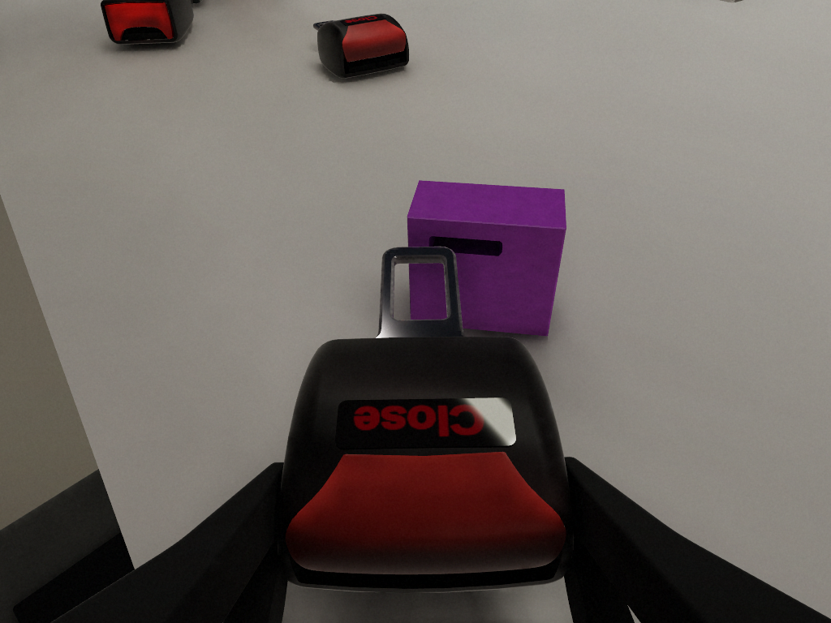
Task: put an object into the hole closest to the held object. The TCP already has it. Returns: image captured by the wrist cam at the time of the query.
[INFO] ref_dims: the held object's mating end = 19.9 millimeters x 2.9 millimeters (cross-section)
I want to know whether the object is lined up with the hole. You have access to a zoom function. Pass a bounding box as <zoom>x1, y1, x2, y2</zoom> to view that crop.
<zoom>220, 100, 620, 500</zoom>
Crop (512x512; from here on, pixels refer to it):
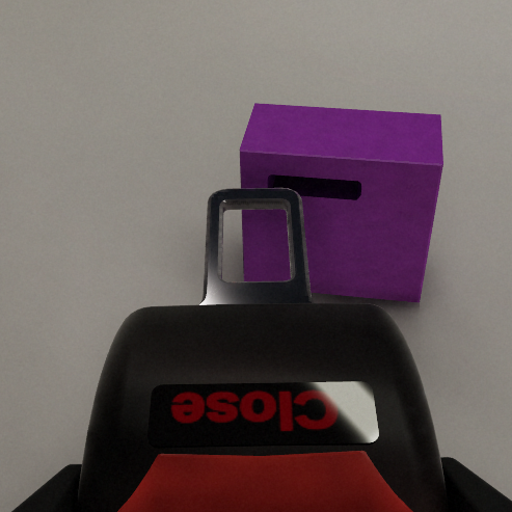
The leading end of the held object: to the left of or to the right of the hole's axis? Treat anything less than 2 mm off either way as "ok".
left
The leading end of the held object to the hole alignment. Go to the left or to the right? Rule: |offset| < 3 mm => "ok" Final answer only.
right
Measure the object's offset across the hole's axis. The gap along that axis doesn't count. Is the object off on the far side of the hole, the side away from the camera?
No
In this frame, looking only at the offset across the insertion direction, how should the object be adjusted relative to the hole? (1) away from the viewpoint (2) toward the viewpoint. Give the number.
1
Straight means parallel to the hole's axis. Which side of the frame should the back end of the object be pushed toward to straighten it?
Left
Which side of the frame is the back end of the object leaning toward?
Right
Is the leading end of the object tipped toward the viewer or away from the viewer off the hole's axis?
toward
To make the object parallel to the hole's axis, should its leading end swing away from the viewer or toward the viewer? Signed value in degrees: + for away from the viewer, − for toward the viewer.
+2
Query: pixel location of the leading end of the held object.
(254, 191)
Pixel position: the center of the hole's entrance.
(314, 187)
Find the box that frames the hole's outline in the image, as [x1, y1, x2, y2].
[267, 174, 362, 200]
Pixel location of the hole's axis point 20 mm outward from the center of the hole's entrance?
(304, 238)
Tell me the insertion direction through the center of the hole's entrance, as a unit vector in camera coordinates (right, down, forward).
[0.16, -0.64, 0.75]
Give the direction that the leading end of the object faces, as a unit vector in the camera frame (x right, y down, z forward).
[-0.01, -0.70, 0.71]
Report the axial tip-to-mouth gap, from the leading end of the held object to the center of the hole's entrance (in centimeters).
1.8
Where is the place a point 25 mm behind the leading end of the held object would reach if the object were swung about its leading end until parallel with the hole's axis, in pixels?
(233, 266)
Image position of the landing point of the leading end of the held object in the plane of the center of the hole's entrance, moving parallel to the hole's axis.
(267, 147)
